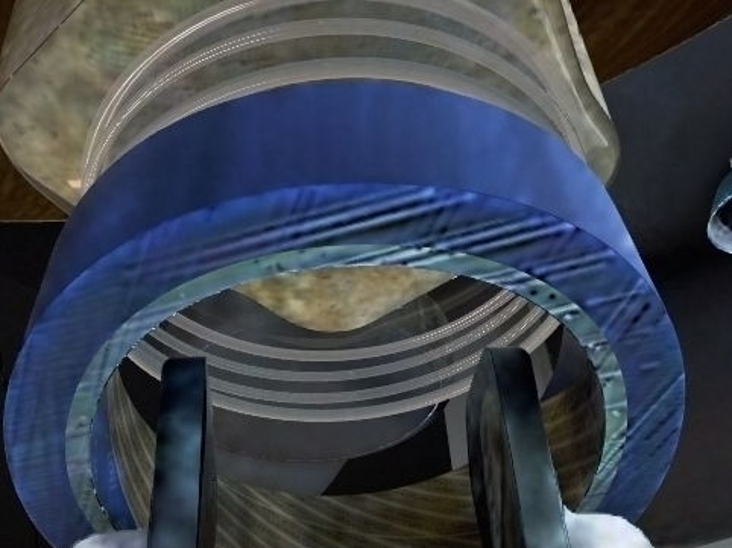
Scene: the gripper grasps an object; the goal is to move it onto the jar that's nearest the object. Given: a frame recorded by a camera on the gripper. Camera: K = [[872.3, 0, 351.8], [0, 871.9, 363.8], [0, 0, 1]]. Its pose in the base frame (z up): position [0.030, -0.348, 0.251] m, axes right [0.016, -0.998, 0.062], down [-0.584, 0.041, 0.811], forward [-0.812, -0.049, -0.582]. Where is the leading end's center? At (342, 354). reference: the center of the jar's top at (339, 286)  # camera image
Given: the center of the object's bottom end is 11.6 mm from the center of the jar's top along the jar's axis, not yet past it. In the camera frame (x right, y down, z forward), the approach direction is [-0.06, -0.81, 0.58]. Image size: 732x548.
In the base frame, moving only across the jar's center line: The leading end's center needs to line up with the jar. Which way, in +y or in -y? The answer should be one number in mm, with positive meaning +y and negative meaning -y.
0
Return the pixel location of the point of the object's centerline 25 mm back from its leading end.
(351, 469)
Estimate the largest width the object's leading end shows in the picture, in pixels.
594 px
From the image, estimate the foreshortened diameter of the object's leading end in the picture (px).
445 px
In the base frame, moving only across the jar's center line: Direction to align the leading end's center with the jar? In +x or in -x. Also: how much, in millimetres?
+x, 4 mm
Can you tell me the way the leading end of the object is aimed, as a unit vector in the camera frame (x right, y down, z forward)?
[-0.06, -0.68, 0.73]
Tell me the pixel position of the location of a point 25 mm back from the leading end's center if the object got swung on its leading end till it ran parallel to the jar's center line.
(352, 488)
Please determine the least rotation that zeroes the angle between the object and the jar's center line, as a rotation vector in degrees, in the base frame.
[0, -11, 0]
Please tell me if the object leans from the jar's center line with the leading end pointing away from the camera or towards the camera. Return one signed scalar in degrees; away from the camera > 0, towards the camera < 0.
11
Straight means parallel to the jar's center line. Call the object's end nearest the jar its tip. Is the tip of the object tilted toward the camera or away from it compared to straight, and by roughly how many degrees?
Away from the camera, 11°
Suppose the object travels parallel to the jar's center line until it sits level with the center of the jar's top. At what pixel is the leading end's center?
(339, 301)
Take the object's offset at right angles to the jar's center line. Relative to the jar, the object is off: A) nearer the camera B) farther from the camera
B
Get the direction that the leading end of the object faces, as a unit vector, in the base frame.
[-0.19, 0.00, -0.98]
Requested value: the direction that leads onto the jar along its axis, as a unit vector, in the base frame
[0.00, 0.00, -1.00]
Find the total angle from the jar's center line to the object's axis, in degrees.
11°
